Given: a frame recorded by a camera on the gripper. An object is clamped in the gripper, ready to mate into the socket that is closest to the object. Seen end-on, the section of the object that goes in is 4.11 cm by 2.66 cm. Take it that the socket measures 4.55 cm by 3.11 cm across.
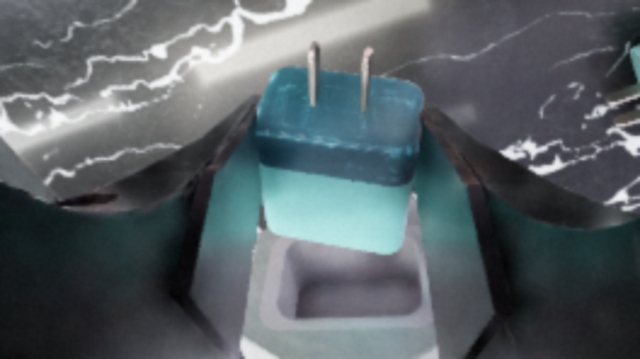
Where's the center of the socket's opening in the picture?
(349, 274)
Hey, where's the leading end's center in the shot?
(338, 213)
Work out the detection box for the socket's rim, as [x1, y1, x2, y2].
[274, 232, 424, 320]
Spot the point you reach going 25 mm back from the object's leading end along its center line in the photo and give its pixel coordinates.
(339, 156)
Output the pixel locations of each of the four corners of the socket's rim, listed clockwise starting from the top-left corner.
(287, 239), (416, 232), (424, 315), (274, 320)
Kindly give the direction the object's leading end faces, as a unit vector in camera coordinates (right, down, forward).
[0.01, 0.78, 0.62]
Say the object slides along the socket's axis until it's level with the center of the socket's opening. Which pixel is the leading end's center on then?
(349, 267)
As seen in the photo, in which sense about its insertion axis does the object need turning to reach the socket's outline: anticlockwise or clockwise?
anticlockwise
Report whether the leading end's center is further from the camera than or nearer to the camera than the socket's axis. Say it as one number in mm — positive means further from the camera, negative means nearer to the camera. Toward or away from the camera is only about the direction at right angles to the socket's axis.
+2
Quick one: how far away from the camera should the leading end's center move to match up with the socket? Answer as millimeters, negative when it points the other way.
-2
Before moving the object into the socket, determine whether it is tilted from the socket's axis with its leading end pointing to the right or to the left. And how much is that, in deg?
7.5° left
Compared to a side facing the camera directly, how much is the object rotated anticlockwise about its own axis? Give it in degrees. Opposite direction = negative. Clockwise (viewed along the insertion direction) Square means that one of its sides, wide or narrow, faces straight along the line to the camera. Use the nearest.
-10.5
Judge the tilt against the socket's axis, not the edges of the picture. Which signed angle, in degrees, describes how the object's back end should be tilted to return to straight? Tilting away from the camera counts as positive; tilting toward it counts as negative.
+7.7°
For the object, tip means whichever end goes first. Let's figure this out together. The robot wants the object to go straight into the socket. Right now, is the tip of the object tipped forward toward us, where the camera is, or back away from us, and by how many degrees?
Back away from us, 7.7 degrees.
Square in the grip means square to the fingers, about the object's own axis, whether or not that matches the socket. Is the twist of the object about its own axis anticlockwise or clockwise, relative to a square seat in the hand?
Clockwise
